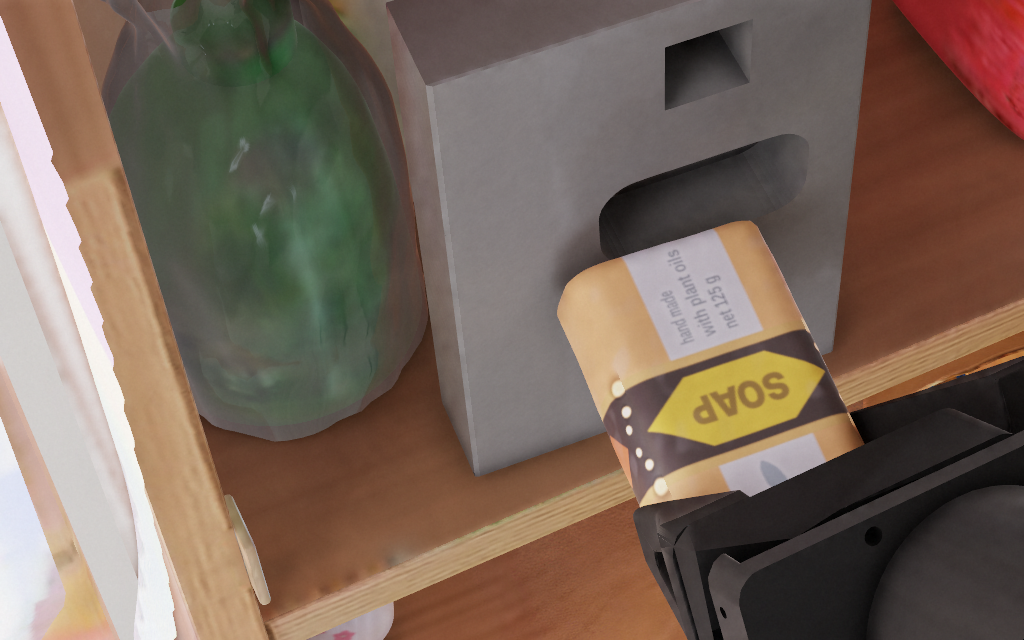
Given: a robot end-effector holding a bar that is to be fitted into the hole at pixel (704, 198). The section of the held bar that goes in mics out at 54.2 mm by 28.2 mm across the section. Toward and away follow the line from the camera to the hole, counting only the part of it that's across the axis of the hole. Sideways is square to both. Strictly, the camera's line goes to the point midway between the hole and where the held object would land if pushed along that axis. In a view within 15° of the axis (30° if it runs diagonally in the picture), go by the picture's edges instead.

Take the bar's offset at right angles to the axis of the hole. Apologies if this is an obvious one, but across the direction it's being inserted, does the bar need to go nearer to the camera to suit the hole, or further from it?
nearer

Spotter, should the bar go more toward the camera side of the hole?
Yes

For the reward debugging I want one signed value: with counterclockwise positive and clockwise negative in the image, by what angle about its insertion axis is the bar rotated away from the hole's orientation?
-6°

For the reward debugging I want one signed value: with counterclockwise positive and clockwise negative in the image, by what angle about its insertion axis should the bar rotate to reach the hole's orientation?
6°

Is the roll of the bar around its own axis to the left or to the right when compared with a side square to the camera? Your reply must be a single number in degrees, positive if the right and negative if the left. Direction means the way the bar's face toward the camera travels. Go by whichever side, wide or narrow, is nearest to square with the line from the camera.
20

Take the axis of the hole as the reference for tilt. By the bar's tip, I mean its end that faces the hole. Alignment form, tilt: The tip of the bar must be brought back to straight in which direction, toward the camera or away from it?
The tip must be brought back 15° away from the camera.

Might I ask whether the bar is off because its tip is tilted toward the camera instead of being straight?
Yes

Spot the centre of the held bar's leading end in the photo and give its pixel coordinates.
[652, 259]

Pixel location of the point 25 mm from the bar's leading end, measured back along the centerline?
[692, 346]

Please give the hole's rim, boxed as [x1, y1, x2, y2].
[598, 134, 808, 261]

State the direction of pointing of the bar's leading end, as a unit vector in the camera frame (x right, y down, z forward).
[-0.38, -0.87, 0.32]

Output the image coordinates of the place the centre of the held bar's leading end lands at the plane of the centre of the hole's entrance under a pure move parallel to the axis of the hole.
[642, 240]

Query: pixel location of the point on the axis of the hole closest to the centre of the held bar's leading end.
[715, 216]
